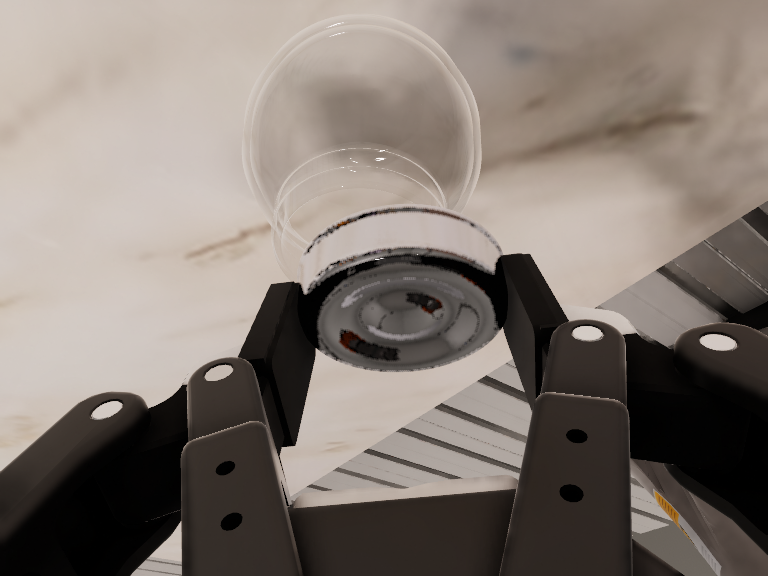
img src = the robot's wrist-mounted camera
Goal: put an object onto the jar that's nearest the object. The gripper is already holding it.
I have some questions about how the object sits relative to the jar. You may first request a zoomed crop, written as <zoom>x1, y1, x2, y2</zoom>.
<zoom>230, 60, 650, 480</zoom>
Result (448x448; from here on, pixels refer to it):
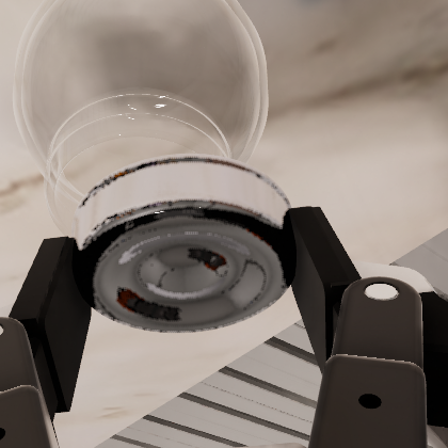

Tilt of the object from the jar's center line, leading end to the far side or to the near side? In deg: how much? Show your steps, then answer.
Leading end at [182, 232]
10 mm back along its center line: [184, 265]
If it were straight, that would be at [183, 264]
The difference has a component of 1.7 px to the far side
At about 2.74 px/mm, that's 1.7 / 2.74 = 0.6 mm
Its back end leans asin(0.6 / 10) = 3° that way, so its leading end points to the near side
=> Near side, 3 deg

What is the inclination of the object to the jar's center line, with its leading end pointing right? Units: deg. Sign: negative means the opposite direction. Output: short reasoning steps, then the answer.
Leading end at [182, 232]
10 mm back along its center line: [184, 265]
If it were straight, that would be at [183, 264]
The difference has a component of 0.9 px right
At about 4.34 px/mm, that's 0.9 / 4.34 = 0.2 mm
Its back end leans asin(0.2 / 10) = 1° that way, so its leading end points left
=> -1

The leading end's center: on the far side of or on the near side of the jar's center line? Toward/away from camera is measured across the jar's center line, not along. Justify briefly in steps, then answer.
Leading end at [182, 232], jar at [139, 206]
Gap along the axis ≈ 9.7 mm
Pushed straight on, it lands at [180, 203]
Its miss has a component of 2.1 px to the near side
Scale that way ≈ 2.8 px/mm
Offset = 2.1 / 2.8 = 0.8 mm
=> Near side

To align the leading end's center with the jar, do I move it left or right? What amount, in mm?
Left, 10.4 mm
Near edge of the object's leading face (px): [185, 151]
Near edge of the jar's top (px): [135, 130]
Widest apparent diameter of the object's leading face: 221 px
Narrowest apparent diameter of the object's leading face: 139 px
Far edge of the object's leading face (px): [180, 291]
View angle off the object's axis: 51 deg
